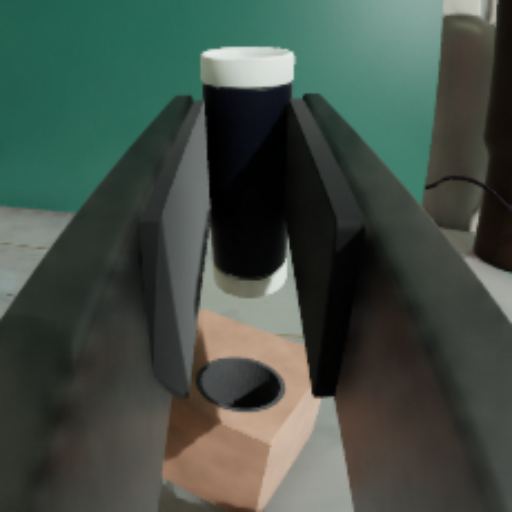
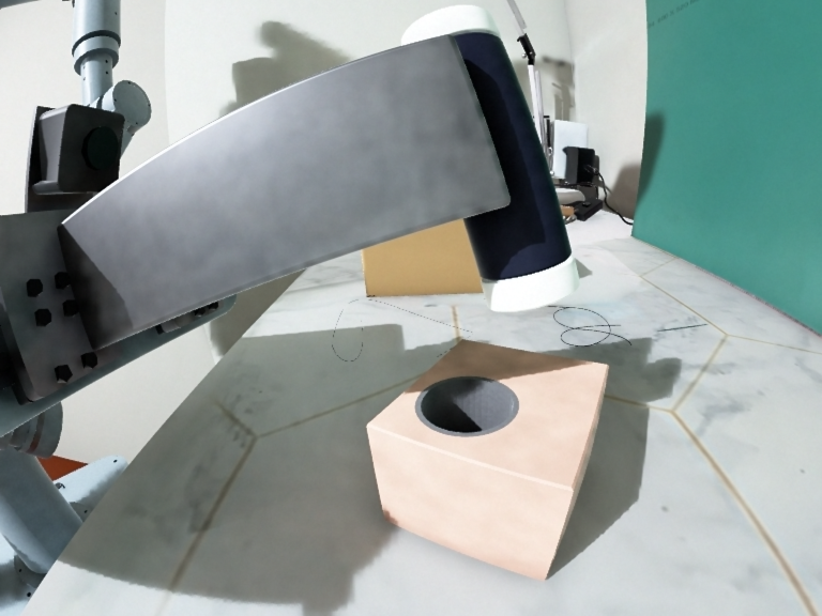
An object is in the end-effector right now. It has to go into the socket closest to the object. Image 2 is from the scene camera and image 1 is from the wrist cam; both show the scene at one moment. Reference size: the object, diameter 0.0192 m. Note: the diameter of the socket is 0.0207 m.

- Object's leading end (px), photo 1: (249, 275)
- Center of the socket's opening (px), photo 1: (240, 382)
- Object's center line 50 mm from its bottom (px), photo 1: (247, 84)
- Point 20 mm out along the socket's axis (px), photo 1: (249, 317)
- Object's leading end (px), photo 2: (533, 295)
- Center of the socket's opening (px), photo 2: (467, 403)
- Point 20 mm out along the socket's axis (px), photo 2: (465, 321)
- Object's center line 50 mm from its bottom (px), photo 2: (458, 57)
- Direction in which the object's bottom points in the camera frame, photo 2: [0.30, 0.93, 0.20]
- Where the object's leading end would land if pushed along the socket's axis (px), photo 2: (527, 398)
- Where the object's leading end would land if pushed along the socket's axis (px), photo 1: (239, 353)
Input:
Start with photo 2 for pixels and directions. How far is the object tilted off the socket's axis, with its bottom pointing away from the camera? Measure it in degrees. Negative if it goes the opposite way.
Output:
-6
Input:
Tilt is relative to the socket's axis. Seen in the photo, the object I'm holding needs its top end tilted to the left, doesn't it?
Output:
No
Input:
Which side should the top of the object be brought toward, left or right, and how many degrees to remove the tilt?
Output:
Right, 15°
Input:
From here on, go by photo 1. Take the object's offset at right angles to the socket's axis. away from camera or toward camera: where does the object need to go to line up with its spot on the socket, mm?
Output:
toward camera, 13.8 mm
